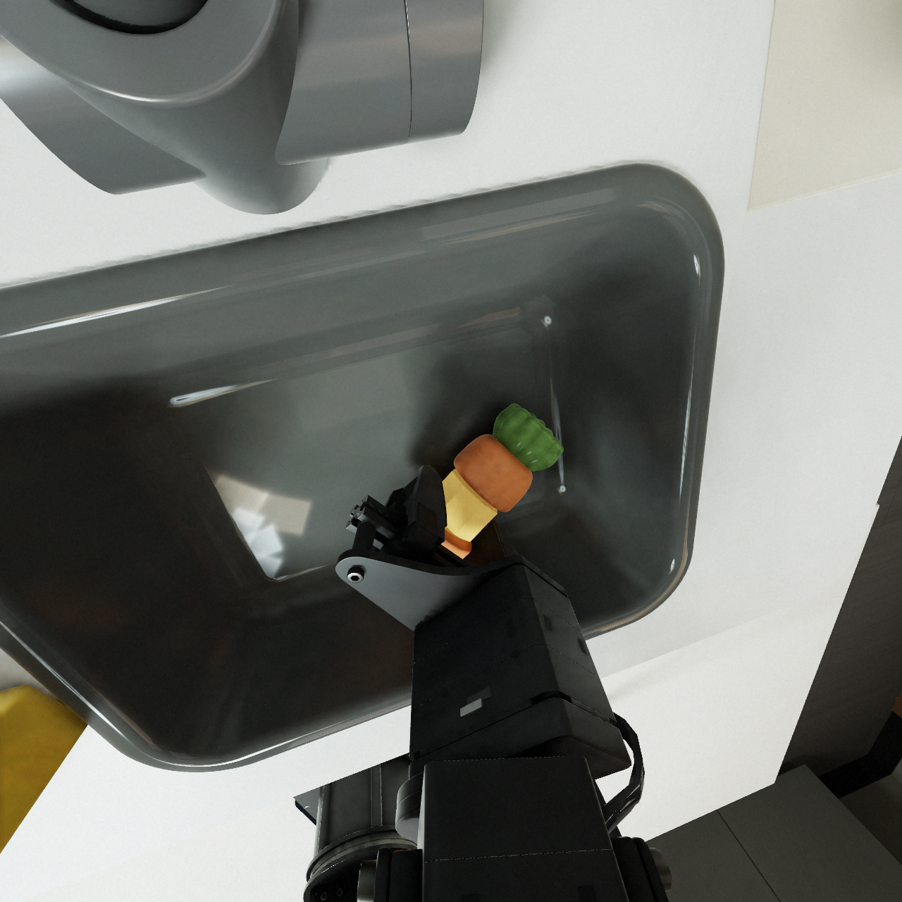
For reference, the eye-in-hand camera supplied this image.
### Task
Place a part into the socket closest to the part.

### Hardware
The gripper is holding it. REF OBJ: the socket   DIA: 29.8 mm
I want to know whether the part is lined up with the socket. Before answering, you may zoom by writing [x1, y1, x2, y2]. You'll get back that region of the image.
[430, 440, 530, 540]
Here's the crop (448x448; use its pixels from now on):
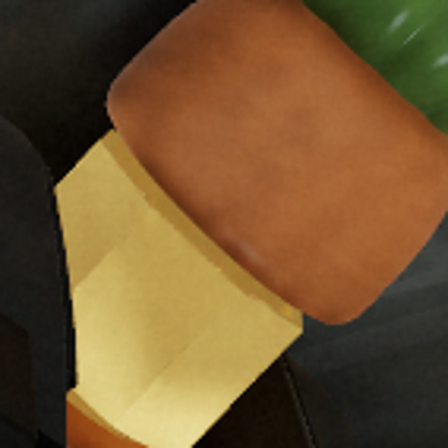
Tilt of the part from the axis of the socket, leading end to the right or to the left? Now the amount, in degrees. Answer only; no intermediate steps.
1 degree left
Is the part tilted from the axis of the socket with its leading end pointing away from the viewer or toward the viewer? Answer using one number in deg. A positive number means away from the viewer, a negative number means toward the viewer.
0
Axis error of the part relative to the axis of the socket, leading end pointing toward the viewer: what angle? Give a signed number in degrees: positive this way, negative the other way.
0
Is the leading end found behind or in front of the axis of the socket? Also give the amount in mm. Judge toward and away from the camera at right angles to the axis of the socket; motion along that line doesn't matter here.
Can't tell exactly from this view: somewhere between 8.0 mm in front and 2.0 mm behind. A closer look or another angle would help.
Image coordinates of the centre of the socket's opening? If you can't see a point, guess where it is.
x=218, y=213
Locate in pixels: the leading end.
x=204, y=224
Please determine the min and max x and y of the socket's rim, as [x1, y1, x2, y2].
[114, 116, 320, 313]
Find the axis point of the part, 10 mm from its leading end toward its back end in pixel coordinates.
x=141, y=291
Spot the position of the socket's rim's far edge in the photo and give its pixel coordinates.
x=232, y=198
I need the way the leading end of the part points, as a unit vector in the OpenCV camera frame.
[0.67, -0.74, -0.12]
